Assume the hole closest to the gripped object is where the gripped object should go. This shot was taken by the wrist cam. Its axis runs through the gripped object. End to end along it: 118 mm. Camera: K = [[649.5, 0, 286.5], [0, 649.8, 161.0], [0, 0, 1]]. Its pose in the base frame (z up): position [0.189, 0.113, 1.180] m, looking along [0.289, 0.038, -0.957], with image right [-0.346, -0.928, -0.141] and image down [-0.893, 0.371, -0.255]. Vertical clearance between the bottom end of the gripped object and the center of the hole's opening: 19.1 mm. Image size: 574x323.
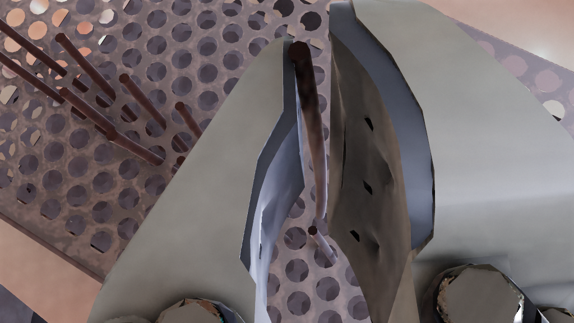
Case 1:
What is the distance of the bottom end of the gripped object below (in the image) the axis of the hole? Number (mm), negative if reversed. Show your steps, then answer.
Leading end at (320, 215), hole at (323, 224)
Gap along the axis ≈ 19.1 mm
Pushed straight in, it lands at (325, 225)
Its miss has a component of 0.9 px toward the bottom of the picture
Scale that way ≈ 2.92 px/mm
Offset = 0.9 / 2.92 = 0.3 mm
Answer: 0.3
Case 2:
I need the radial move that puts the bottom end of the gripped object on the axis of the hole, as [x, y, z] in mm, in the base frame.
[0.5, 0.4, 0.0]
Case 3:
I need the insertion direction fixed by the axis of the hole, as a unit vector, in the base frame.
[0.00, 0.00, -1.00]
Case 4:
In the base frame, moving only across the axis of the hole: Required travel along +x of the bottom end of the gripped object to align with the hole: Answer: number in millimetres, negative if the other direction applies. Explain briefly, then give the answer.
Move right ≈ -0.6 mm, along [-0.35, -0.94, 0.00]
Move toward the bottom of the picture ≈ -0.3 mm, along [-0.94, 0.35, 0.00]
x: -0.6 × -0.35 + -0.3 × -0.94 = 0.5 mm
Answer: 0.5
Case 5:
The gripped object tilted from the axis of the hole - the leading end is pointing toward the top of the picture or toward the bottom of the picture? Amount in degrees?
1° down
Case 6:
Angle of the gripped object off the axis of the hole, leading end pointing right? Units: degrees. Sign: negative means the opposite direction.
-4
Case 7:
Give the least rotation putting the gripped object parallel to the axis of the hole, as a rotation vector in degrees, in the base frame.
[-4, 0, 0]
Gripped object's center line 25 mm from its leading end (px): (318, 197)
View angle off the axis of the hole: 11°
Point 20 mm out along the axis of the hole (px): (318, 213)
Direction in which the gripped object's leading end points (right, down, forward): [0.07, 0.27, 0.96]
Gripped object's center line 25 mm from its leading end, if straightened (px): (311, 199)
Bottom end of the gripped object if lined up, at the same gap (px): (318, 214)
